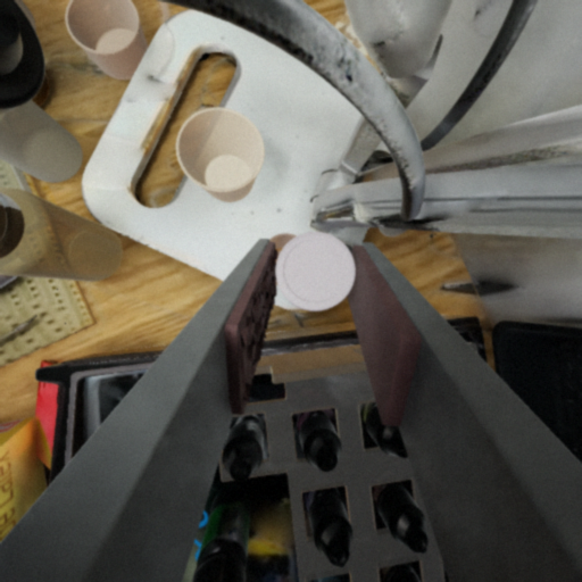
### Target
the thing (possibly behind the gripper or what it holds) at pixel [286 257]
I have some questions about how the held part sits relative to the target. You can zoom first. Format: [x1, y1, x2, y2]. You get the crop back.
[220, 230, 370, 380]
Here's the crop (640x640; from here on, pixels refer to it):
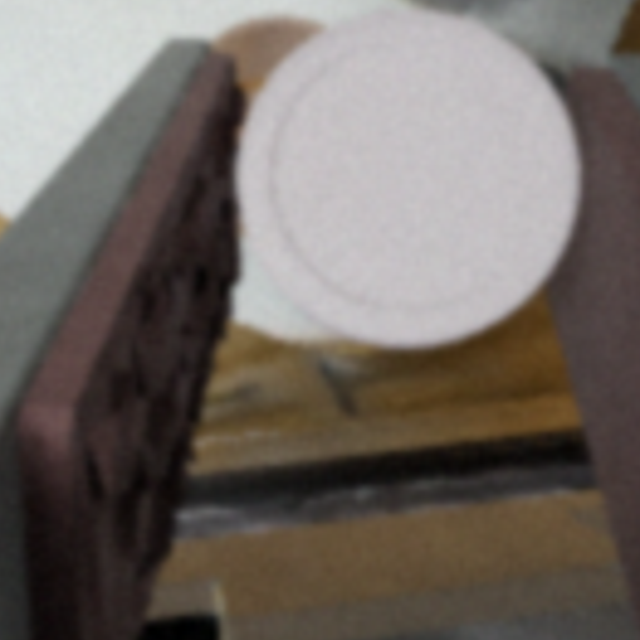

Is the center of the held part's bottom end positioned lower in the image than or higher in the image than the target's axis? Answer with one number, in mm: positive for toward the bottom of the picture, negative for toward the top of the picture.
+10

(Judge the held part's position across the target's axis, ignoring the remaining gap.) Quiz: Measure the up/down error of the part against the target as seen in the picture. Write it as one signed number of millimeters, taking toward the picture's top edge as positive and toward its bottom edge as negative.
-10 mm

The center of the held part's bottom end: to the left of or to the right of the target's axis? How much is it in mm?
6 mm right
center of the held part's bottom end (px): x=404, y=186
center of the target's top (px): x=282, y=120
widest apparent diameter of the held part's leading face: 327 px
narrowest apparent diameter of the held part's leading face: 318 px
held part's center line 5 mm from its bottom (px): x=407, y=174
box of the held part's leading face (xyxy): [241, 28, 568, 348]
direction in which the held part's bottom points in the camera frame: [0.03, 0.09, 1.00]
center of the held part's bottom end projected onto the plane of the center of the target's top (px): x=346, y=217
